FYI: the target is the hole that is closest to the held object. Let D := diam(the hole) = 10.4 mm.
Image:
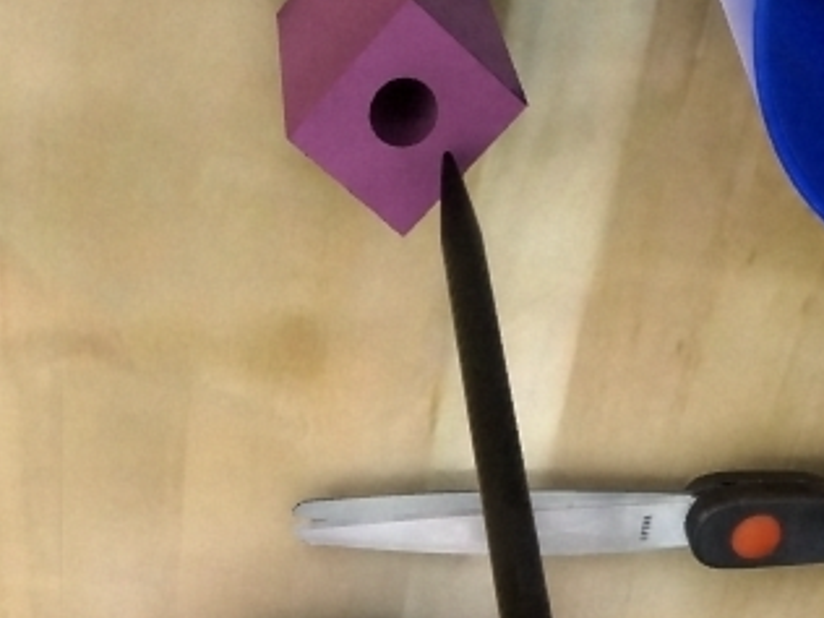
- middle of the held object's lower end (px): [447, 155]
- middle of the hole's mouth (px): [403, 112]
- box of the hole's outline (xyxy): [369, 77, 437, 147]
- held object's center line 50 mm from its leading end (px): [483, 372]
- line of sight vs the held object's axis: 34 degrees
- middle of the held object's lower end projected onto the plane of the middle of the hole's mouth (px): [447, 154]
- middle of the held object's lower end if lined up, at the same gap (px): [403, 114]
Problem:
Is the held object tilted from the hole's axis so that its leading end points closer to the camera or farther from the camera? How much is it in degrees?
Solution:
closer, 11 degrees
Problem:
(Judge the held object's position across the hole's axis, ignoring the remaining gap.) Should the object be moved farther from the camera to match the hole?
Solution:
No
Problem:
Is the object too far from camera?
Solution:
Yes
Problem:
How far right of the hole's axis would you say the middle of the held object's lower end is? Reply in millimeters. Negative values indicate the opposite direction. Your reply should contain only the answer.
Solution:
5
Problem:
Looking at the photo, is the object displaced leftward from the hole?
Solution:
No
